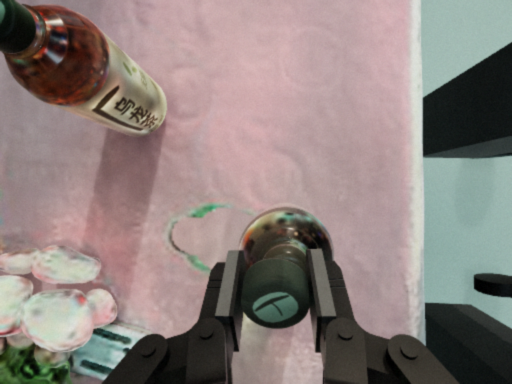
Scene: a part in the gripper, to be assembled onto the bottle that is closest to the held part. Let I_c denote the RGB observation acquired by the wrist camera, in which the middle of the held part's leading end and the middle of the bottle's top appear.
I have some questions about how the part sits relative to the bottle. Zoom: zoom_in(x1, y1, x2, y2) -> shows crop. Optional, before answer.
zoom_in(220, 210, 340, 330)
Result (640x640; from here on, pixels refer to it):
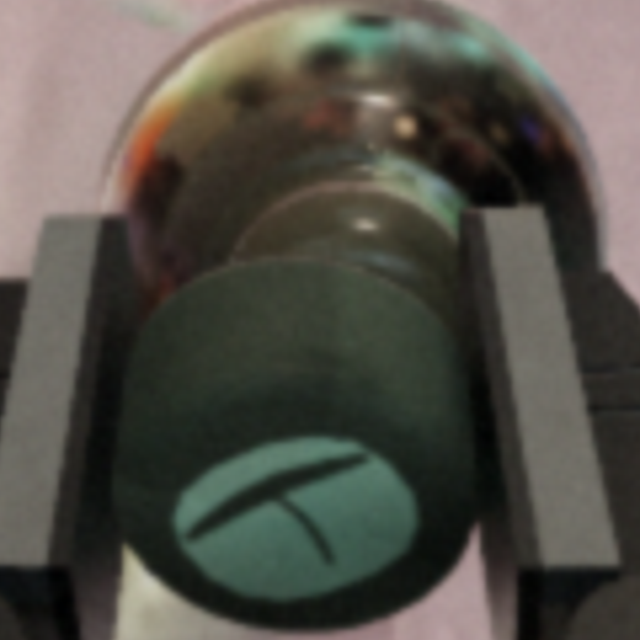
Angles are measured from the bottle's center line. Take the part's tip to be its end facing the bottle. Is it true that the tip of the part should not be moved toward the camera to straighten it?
Yes
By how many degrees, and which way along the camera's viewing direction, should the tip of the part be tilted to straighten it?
27° away from the camera
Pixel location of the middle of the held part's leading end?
[296, 379]
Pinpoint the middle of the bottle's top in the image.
[351, 339]
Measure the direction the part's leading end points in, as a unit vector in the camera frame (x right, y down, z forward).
[0.05, -0.47, 0.88]
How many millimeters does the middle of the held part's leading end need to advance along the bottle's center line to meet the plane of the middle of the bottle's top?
13 mm
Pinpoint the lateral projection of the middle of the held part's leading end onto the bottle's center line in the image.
[356, 381]
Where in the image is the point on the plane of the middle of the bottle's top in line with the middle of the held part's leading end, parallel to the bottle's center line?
[296, 337]
